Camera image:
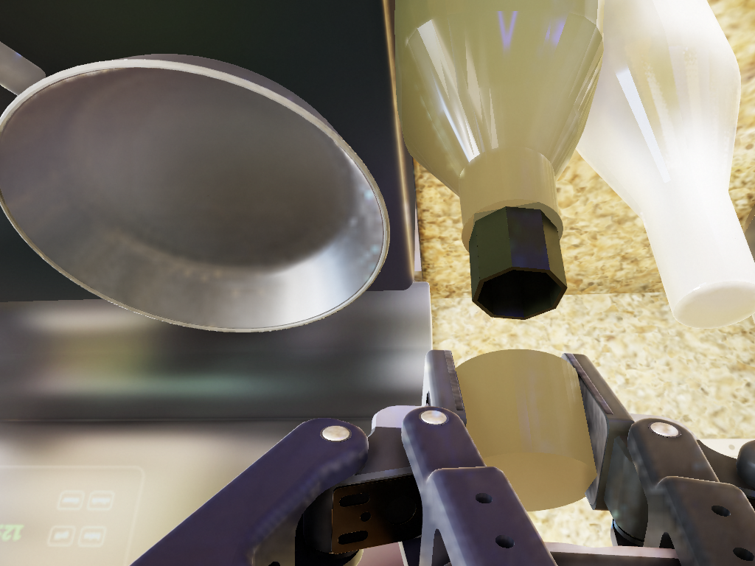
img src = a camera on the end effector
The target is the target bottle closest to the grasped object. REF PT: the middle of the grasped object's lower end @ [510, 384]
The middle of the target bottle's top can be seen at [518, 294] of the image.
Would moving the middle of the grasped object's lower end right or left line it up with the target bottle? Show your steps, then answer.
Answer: Leading end at [510, 384], target bottle at [518, 294]
Gap along the axis ≈ 31.8 mm
Pushed straight on, it lands at [501, 281]
Its miss has a component of 16.1 px left
Scale that way ≈ 3.65 px/mm
Offset = 16.1 / 3.65 = 4.4 mm
Answer: right
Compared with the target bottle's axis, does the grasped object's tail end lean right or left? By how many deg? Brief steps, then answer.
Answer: Leading end at [510, 384]
20 mm back along its center line: [519, 461]
If it were straight, that would be at [518, 463]
The difference has a component of 1.4 px right
At about 4.52 px/mm, that's 1.4 / 4.52 = 0.3 mm
Its tail end leans asin(0.3 / 20) = 1° that way, so its leading end points left
Answer: right, 1°
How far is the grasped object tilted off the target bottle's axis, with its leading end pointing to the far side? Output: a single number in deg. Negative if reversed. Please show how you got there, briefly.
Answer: If it were straight, the grasped object would be seen about 63° from end-on
It's seen about 59° from end-on
Its tail end leans 63 - 59 = 4° to the near side, so its leading end points to the far side
Answer: +4
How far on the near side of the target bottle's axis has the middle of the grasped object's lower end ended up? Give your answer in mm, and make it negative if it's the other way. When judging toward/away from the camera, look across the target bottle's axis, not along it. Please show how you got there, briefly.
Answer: Leading end at [510, 384], target bottle at [518, 294]
Gap along the axis ≈ 31.8 mm
Pushed straight on, it lands at [501, 281]
Its miss has a component of 15.1 px to the near side
Scale that way ≈ 2.1 px/mm
Offset = 15.1 / 2.1 = 7.2 mm
Answer: +7.2
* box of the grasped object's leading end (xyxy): [445, 347, 578, 416]
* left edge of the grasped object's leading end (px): [446, 389]
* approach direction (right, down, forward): [0.04, -0.80, 0.60]
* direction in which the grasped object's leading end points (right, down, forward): [0.04, -0.76, 0.65]
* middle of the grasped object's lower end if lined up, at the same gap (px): [530, 396]
